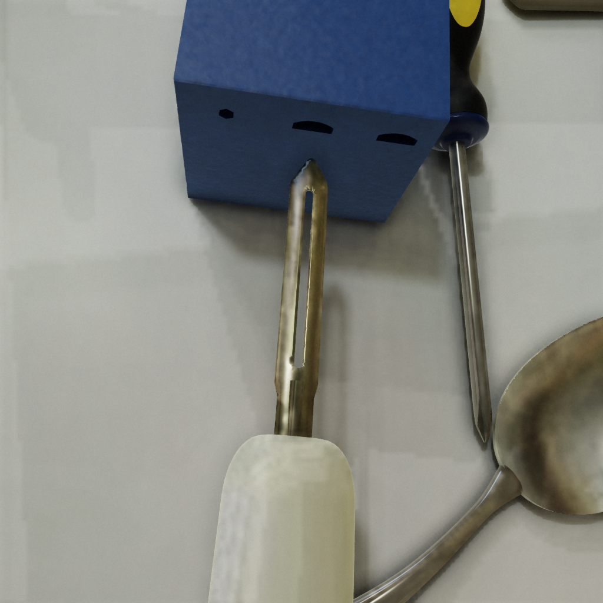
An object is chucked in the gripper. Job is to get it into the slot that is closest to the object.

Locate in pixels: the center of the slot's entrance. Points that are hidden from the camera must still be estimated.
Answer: (313, 126)

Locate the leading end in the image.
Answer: (311, 158)

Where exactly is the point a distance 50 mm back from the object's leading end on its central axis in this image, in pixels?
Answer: (297, 348)

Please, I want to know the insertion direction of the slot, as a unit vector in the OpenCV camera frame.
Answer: [0.07, -0.95, 0.30]

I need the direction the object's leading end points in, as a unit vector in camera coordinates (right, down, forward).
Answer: [0.07, -0.95, 0.31]

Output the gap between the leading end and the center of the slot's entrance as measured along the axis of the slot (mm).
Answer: 7.7 mm

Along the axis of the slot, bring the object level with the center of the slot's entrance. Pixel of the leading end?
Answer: (313, 132)

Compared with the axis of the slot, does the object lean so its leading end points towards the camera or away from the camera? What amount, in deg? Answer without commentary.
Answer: Away, 0.5 degrees

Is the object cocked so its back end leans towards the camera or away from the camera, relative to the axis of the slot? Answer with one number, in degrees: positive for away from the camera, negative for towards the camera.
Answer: -0.5

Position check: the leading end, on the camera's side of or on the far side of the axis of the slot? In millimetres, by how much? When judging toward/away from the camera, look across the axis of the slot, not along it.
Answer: Far side, 2.8 mm
